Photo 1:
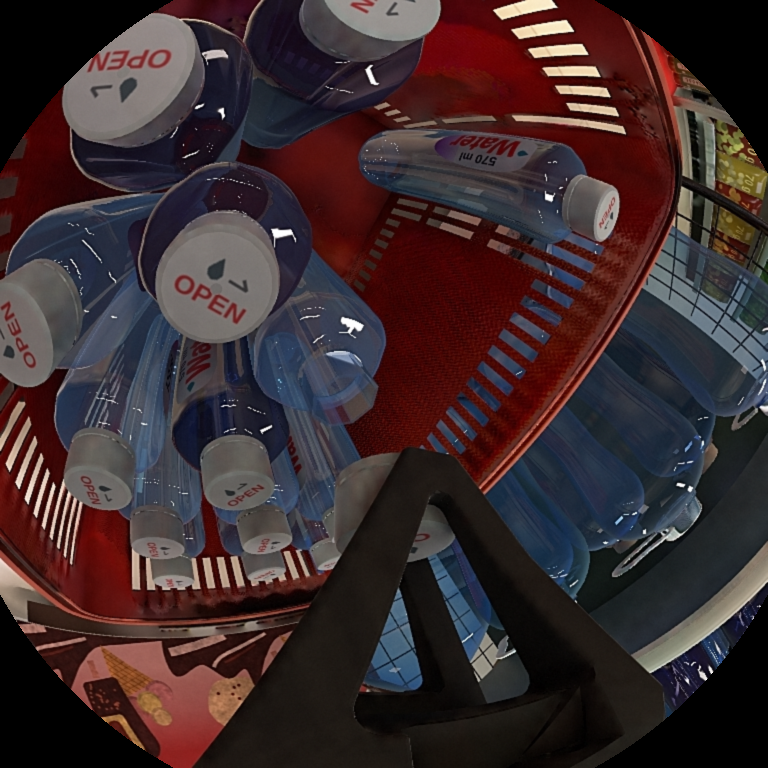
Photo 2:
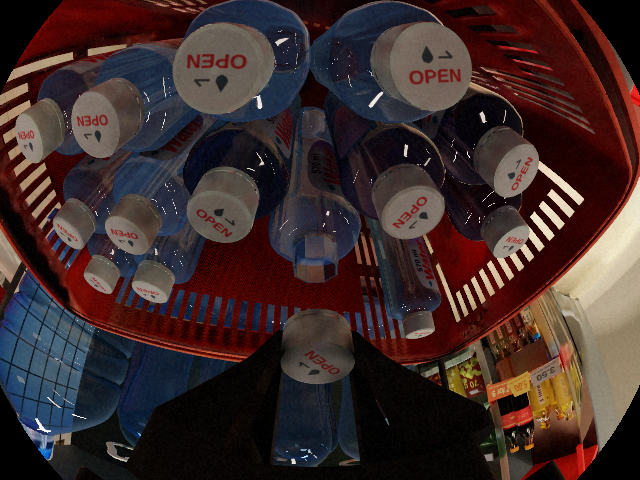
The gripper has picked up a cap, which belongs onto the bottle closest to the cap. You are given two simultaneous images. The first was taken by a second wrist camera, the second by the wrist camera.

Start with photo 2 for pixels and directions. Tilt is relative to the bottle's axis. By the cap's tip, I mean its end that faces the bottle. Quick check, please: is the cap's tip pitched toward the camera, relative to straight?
No
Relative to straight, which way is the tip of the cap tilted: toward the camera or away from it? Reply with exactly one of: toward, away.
away
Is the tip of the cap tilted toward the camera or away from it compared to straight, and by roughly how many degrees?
Away from the camera, 22°
